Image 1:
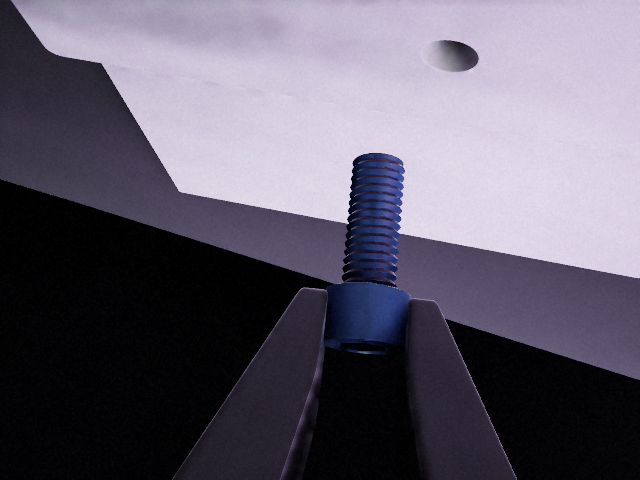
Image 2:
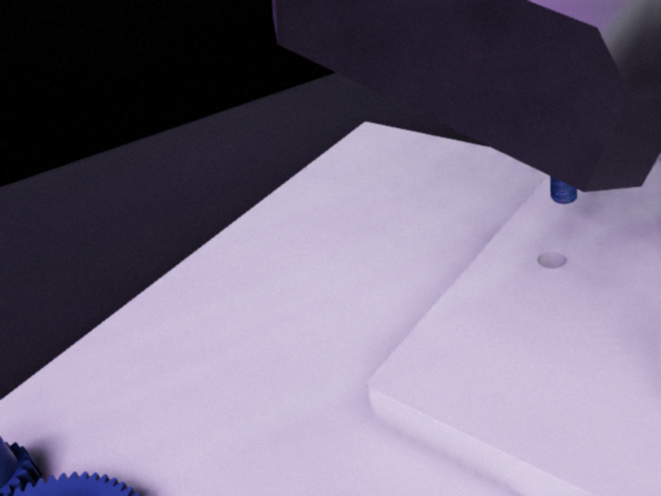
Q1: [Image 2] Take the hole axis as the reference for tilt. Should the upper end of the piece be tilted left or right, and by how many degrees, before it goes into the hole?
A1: Right, 2 degrees
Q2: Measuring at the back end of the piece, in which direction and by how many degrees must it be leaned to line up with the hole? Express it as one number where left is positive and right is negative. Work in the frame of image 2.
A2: -2°
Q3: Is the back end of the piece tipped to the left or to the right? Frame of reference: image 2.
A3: left
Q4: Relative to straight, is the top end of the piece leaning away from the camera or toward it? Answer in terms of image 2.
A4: It leans 6 degrees toward the camera.
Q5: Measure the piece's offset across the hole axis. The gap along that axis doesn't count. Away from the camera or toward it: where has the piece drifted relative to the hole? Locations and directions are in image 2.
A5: Away from it
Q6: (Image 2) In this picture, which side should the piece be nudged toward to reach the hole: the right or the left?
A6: It should be nudged toward the left.
